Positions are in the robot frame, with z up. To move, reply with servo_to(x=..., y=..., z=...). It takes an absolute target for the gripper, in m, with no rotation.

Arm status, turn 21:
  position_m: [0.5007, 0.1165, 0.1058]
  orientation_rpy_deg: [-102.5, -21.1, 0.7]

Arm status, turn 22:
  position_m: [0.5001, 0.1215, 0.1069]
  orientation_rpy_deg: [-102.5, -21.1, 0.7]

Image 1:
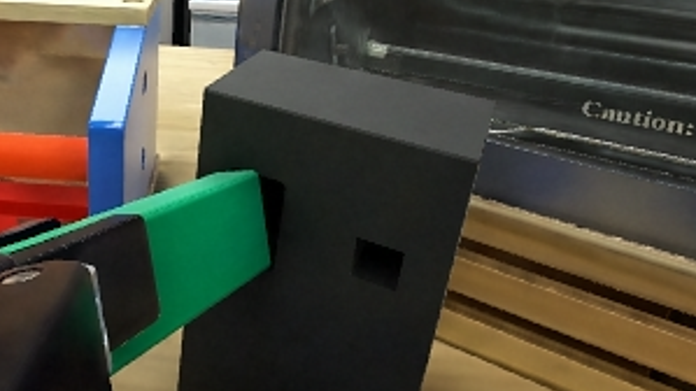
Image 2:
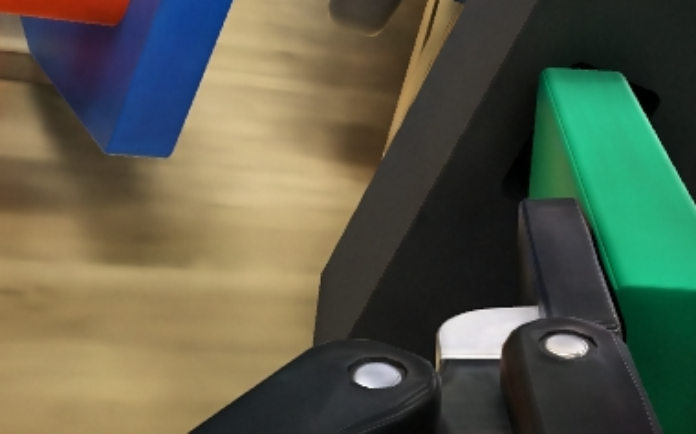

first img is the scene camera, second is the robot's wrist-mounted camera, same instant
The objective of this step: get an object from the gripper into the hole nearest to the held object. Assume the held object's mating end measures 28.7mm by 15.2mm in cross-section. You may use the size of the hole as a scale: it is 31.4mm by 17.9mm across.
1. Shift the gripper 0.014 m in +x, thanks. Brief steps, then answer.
Now at [0.5001, 0.1215, 0.1069]
Move by [0.0140, 0.0000, 0.0000]
x: 0.5001 + 0.0140 = 0.5141
y: 0.1215 + 0.0000 = 0.1215
z: 0.1069 + 0.0000 = 0.1069
Final answer: servo_to(x=0.5141, y=0.1215, z=0.1069)

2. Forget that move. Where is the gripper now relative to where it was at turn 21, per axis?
[-0.0006, 0.0050, 0.0011]
